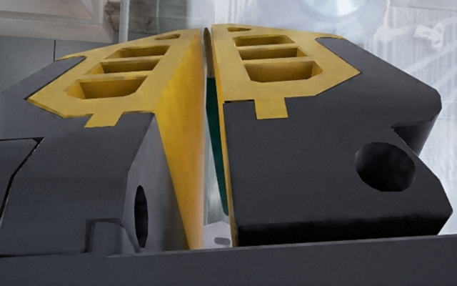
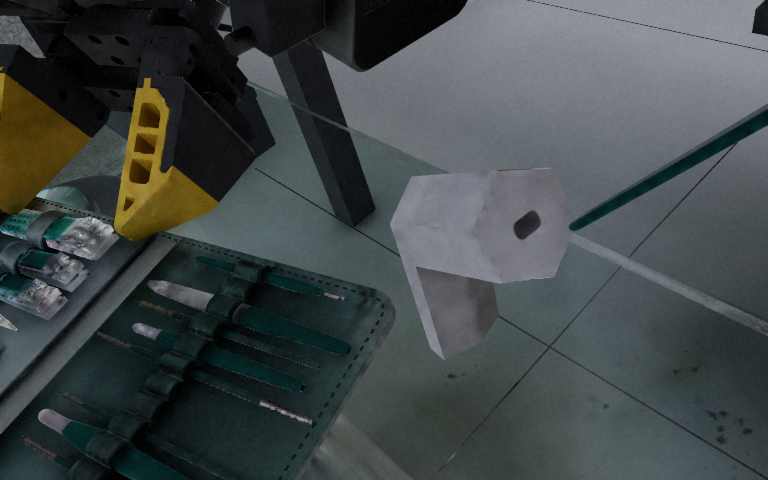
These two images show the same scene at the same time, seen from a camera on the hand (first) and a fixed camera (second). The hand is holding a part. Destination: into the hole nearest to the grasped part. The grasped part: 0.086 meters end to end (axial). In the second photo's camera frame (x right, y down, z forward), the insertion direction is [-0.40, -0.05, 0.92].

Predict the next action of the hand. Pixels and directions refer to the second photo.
Tilt the part's tail end 23.6° down in the image, pivoting on its leading end. Then push it straight in.
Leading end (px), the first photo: [227, 214]
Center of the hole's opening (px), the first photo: [222, 241]
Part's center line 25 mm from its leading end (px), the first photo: [223, 176]
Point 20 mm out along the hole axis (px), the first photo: [230, 204]
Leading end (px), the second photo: [571, 227]
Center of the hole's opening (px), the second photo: [527, 225]
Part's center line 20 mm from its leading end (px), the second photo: [645, 184]
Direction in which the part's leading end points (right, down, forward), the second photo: [-0.39, 0.35, 0.85]
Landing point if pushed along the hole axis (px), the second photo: [527, 224]
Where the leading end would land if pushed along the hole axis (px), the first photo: [222, 241]
